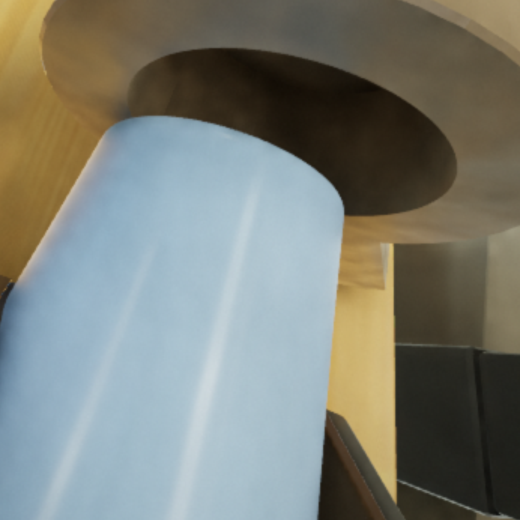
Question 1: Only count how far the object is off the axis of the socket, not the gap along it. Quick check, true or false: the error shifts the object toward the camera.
False
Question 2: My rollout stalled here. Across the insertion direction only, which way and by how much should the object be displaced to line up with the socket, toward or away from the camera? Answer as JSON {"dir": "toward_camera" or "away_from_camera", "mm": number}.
{"dir": "toward_camera", "mm": 13}
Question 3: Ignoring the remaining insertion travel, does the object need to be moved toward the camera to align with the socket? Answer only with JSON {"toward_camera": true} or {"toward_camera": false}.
{"toward_camera": true}
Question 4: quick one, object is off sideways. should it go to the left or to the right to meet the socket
to the right
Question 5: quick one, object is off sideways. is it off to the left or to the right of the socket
to the left
